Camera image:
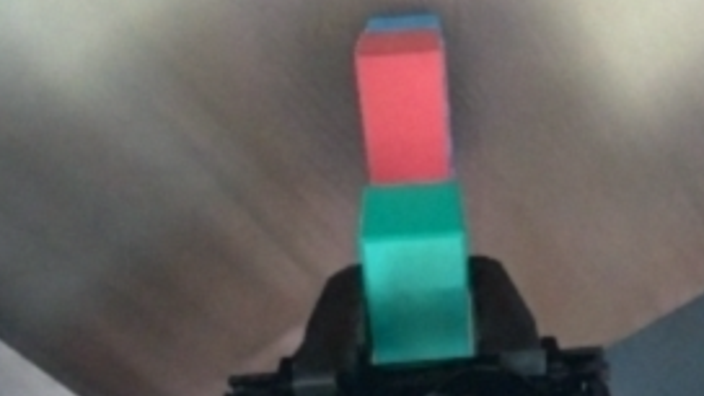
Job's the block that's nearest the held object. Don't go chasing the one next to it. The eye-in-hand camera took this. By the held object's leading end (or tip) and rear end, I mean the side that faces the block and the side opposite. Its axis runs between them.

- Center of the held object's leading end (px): (417, 257)
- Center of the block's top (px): (406, 137)
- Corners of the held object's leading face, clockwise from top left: (363, 184), (459, 178), (464, 320), (381, 326)
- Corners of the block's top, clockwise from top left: (353, 55), (443, 49), (453, 210), (373, 216)
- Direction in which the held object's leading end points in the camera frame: [-0.09, -0.53, 0.84]
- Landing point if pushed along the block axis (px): (416, 219)

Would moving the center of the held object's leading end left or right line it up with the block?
Left

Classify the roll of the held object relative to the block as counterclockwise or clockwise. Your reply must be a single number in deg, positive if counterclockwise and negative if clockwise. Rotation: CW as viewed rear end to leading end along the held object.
-0.5

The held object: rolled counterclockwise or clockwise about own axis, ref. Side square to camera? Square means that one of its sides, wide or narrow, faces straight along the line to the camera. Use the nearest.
Counterclockwise

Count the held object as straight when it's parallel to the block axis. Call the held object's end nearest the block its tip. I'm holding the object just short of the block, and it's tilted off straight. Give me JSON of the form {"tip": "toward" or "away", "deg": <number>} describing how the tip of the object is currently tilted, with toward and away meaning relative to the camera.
{"tip": "toward", "deg": 5.1}

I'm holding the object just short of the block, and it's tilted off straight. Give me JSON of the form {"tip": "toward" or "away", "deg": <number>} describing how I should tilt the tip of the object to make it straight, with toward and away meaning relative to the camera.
{"tip": "away", "deg": 5.1}

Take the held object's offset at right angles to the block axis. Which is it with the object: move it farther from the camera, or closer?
Move it closer to the camera, 32.5 mm.

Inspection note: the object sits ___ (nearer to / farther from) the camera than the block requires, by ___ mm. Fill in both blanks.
Farther from, 32.5 mm
